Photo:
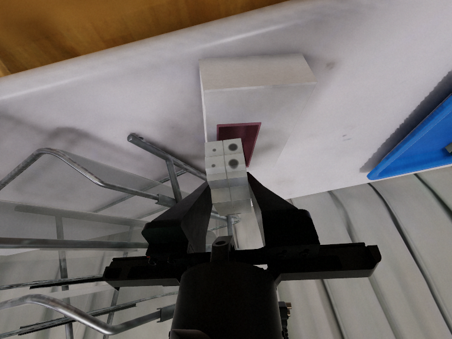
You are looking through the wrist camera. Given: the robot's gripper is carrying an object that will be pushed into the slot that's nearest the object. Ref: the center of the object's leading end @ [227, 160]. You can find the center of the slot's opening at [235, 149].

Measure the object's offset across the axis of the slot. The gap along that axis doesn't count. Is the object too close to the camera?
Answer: Yes.
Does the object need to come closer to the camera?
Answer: No.
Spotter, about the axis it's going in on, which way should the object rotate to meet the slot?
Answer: Clockwise
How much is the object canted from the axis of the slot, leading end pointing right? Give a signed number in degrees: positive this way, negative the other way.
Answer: 3.1
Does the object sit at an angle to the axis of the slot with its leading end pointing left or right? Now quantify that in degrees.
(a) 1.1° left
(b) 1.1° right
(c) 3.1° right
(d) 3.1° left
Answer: c
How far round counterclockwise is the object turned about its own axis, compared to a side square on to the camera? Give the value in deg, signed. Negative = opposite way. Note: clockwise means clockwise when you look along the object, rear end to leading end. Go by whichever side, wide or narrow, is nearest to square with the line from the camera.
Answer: 3.9
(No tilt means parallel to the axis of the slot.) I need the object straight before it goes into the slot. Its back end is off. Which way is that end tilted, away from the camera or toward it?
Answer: Toward the camera.
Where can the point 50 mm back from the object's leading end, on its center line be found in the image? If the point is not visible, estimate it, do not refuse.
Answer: [233, 206]
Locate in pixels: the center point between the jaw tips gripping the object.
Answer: [230, 176]
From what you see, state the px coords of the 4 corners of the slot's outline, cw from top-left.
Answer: [218, 127], [259, 123], [247, 166], [218, 169]
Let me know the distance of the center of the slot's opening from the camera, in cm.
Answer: 21.3 cm
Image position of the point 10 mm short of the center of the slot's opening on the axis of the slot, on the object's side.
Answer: [237, 157]
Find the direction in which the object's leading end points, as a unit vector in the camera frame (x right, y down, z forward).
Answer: [-0.10, -0.85, 0.52]
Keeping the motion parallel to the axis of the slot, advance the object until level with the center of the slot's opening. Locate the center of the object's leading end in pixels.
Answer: [225, 150]
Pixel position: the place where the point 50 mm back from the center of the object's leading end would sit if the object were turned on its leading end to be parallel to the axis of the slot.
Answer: [236, 206]
